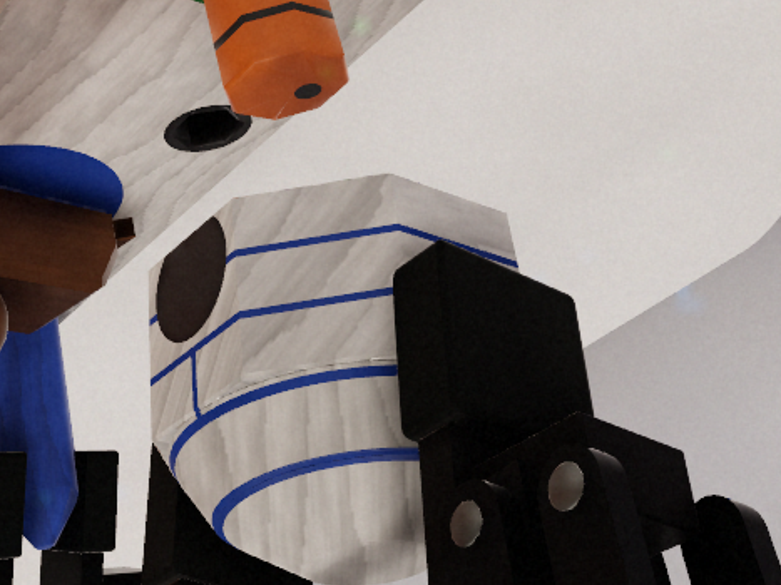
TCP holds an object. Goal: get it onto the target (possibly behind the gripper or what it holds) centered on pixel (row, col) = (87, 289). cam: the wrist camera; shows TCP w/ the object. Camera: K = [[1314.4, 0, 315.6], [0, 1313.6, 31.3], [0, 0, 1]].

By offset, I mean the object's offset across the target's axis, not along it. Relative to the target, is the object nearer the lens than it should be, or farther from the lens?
Nearer
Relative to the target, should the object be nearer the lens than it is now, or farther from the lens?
Farther
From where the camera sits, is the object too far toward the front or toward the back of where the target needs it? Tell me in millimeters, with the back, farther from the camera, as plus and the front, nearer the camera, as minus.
-2.2 mm
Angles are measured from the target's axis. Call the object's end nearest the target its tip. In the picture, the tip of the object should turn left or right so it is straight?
left
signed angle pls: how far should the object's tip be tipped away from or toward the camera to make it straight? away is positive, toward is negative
-7°
